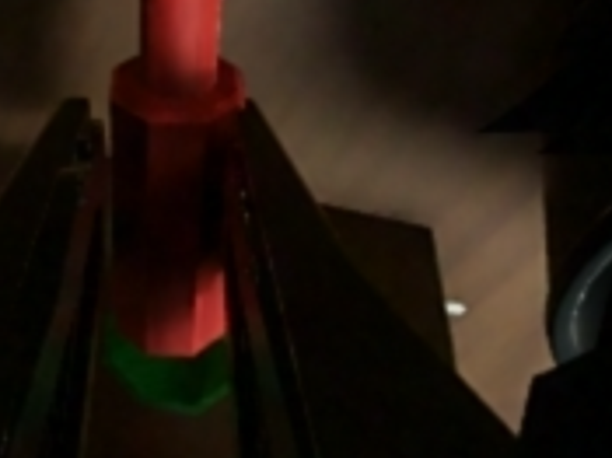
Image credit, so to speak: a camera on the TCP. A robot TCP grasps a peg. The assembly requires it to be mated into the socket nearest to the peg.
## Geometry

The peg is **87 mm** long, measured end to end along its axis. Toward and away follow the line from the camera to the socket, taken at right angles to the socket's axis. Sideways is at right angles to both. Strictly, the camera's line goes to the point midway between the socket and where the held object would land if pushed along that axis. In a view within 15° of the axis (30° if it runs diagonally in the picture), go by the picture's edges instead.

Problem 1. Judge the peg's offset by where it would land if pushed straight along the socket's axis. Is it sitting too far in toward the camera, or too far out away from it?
Too far in toward the camera

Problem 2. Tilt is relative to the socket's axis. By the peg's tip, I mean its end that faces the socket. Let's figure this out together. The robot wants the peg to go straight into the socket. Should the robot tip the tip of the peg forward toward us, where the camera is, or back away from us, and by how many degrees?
Back away from us, 2 degrees.

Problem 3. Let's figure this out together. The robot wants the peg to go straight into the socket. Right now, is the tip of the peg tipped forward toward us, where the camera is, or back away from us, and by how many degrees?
Forward toward us, 2 degrees.

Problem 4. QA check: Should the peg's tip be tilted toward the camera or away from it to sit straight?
The tip should be tilted 2° away from the camera.

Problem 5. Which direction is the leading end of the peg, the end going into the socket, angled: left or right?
right

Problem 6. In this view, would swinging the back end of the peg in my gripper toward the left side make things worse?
Yes

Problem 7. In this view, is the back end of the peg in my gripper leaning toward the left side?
Yes

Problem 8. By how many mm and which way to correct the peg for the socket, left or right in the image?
2.1 mm right
